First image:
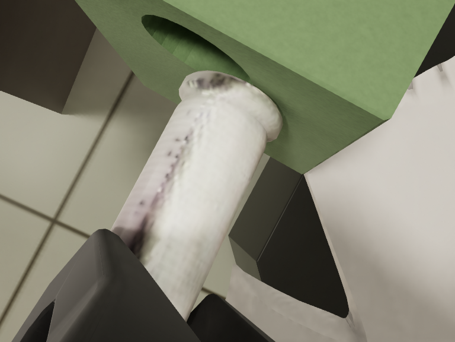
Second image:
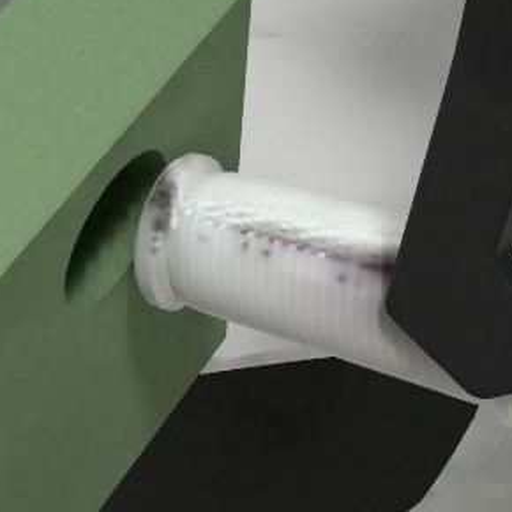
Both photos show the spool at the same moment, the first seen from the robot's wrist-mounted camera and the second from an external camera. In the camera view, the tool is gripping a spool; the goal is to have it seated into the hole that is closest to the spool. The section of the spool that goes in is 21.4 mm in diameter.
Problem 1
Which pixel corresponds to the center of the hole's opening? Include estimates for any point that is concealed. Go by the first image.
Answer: (197, 55)

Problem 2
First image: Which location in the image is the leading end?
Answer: (234, 101)

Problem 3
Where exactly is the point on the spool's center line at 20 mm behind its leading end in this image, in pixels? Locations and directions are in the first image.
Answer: (191, 190)

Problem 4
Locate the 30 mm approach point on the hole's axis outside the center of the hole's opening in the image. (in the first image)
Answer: (113, 197)

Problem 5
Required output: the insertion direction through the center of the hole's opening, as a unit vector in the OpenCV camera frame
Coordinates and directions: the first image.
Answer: [0.50, -0.87, 0.06]

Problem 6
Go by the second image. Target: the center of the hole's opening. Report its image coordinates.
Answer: (116, 230)

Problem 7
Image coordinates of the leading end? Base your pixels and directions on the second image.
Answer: (171, 228)

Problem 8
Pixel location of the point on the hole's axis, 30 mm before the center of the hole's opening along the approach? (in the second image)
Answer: (329, 347)

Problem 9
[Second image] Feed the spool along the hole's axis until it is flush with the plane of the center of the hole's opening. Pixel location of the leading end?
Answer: (155, 219)

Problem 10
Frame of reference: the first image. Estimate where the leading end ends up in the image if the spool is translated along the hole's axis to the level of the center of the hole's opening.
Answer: (240, 90)

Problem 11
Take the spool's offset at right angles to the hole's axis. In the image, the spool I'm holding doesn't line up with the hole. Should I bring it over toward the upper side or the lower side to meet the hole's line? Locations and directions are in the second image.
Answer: lower

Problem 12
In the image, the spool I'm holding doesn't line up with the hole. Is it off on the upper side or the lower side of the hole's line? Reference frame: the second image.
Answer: upper

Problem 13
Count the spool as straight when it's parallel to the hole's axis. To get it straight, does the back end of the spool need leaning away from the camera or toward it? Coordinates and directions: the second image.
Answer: Away from the camera

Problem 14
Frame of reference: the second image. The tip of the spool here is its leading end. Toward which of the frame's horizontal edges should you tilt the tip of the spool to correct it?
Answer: Toward the top edge

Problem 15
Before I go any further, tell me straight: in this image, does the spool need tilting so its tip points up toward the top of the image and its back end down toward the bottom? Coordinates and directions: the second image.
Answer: Yes

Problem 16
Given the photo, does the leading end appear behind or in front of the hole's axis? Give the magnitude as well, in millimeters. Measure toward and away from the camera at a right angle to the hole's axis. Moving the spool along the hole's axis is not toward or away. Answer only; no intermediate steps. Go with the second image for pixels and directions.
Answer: 11.6 mm behind

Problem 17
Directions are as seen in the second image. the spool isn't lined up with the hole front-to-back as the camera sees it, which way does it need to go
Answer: forward, toward the camera

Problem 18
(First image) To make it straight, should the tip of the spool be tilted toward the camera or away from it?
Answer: The tip should be tilted 13° toward the camera.

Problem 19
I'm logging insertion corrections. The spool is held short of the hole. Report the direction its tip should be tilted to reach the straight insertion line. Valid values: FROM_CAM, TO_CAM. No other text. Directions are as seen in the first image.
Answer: TO_CAM
